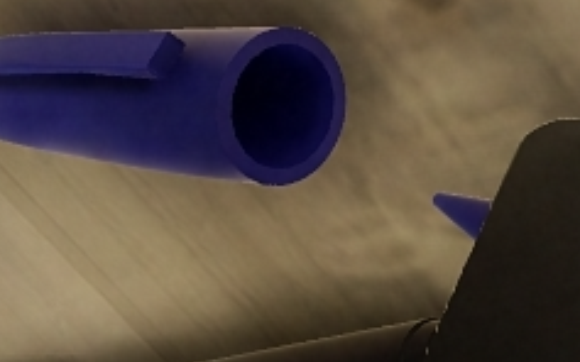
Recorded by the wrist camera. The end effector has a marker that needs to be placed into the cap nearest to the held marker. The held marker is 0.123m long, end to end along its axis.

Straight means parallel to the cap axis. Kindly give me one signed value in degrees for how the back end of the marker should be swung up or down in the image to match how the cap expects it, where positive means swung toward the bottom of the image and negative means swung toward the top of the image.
-12°
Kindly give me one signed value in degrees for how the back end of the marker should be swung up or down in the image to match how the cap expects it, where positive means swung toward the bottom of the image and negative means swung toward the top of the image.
-12°
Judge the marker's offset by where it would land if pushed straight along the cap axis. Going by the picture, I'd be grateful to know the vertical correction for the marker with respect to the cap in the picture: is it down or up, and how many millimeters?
Up, 5.8 mm
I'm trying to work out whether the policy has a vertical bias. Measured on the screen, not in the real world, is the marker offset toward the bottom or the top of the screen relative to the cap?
Bottom
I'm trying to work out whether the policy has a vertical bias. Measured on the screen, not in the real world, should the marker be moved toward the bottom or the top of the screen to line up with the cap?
Top
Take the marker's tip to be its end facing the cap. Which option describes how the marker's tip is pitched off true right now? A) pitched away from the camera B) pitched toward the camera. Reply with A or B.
A
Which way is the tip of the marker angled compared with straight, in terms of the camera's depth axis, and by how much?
Away from the camera, 4°
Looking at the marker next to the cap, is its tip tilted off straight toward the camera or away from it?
Its tip is tilted off away from the camera.
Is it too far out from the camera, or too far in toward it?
Too far out from the camera, 7.6 mm.
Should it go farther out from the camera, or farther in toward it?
Farther in toward the camera, 7.6 mm.
